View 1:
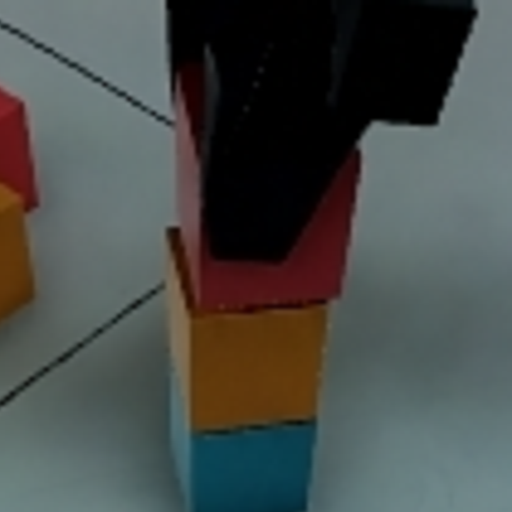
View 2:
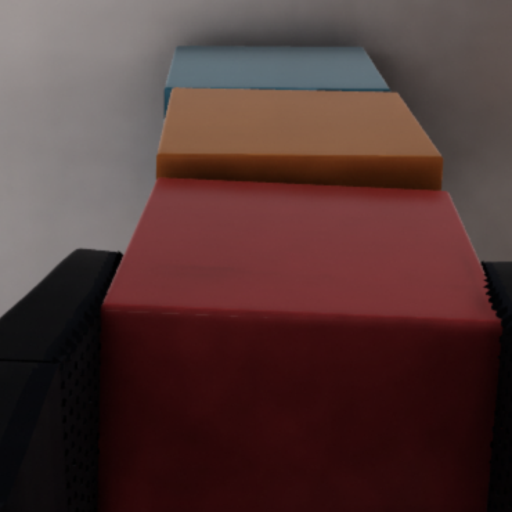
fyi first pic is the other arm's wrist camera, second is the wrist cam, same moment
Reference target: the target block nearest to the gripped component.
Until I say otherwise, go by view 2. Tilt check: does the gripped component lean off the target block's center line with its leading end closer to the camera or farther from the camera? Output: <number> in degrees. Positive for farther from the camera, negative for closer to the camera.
0

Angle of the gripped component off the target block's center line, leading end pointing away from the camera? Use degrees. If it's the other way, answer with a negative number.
0

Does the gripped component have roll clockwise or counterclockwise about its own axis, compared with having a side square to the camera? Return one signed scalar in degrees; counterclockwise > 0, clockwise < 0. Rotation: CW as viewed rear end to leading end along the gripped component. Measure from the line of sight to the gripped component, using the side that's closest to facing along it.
-3

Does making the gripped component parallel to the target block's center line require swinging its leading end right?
No

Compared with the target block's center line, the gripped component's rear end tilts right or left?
Left

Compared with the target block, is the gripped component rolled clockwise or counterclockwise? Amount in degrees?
Clockwise, 1°

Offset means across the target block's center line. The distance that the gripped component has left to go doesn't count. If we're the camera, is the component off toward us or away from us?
away from us

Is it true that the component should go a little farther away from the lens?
No
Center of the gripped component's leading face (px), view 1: (257, 254)
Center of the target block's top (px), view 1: (246, 264)
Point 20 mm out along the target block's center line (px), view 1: (249, 194)
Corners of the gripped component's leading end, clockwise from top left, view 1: (176, 211), (313, 200), (341, 299), (197, 311)
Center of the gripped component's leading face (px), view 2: (296, 319)
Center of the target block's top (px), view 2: (296, 290)
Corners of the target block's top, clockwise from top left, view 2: (152, 152), (446, 156), (428, 418), (151, 420)
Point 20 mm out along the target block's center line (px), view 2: (306, 360)
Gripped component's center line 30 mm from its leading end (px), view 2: (295, 443)
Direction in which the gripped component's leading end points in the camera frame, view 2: [-0.02, -0.21, 0.98]
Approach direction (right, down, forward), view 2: [-0.08, -0.21, 0.97]
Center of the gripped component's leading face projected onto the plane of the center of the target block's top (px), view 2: (295, 310)
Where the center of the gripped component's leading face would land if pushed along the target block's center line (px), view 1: (256, 263)

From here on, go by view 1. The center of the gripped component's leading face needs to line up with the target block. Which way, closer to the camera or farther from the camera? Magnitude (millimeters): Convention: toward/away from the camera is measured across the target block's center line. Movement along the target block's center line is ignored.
Closer, 0.6 mm

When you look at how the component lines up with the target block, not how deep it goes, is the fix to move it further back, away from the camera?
No
